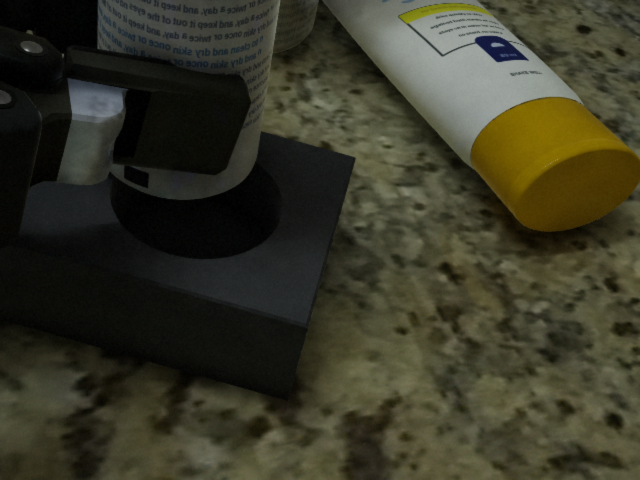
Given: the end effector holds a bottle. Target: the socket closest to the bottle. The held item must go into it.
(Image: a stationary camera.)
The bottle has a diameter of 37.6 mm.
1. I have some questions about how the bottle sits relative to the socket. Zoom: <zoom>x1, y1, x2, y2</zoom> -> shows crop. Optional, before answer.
<zoom>10, 0, 390, 380</zoom>
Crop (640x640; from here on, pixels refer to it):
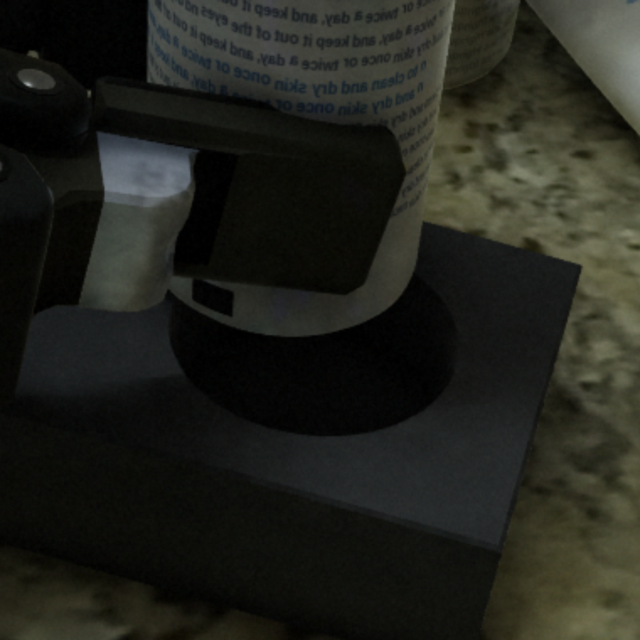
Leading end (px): [282, 263]
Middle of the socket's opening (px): [316, 330]
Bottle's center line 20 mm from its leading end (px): [291, 144]
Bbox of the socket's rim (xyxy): [168, 238, 458, 436]
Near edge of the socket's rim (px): [306, 435]
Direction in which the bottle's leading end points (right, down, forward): [-0.16, 0.74, 0.66]
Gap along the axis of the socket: 0.9 mm
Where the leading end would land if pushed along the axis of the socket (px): [281, 268]
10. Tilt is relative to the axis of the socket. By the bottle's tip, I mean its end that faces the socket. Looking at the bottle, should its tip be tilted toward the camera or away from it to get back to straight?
away
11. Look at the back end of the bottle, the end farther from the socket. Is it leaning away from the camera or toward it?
Away
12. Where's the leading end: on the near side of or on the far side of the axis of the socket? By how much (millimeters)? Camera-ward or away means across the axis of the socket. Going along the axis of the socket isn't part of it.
12.3 mm to the far side
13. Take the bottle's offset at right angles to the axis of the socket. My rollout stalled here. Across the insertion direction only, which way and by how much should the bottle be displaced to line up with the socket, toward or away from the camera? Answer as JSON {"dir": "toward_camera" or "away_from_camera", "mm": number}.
{"dir": "toward_camera", "mm": 12.3}
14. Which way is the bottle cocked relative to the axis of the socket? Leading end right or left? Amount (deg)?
1° right
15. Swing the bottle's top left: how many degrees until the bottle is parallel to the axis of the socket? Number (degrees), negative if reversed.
-1
